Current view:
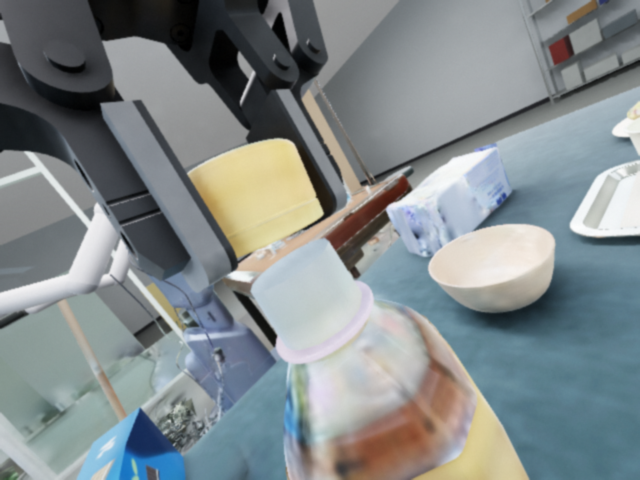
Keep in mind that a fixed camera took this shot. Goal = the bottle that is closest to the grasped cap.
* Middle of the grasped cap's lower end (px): [270, 236]
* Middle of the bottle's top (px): [289, 263]
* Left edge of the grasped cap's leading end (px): [215, 262]
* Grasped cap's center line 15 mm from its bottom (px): [246, 186]
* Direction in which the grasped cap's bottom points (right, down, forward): [0.39, 0.90, 0.18]
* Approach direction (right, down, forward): [0.51, 0.83, 0.21]
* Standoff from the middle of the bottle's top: 9.9 mm
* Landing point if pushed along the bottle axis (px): [290, 265]

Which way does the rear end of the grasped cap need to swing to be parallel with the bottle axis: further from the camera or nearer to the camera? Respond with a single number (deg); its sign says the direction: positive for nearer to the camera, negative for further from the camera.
1

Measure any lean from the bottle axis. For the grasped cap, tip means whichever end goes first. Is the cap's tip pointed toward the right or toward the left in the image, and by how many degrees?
Toward the left, 8°

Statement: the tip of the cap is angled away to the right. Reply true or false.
false
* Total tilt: 8 deg
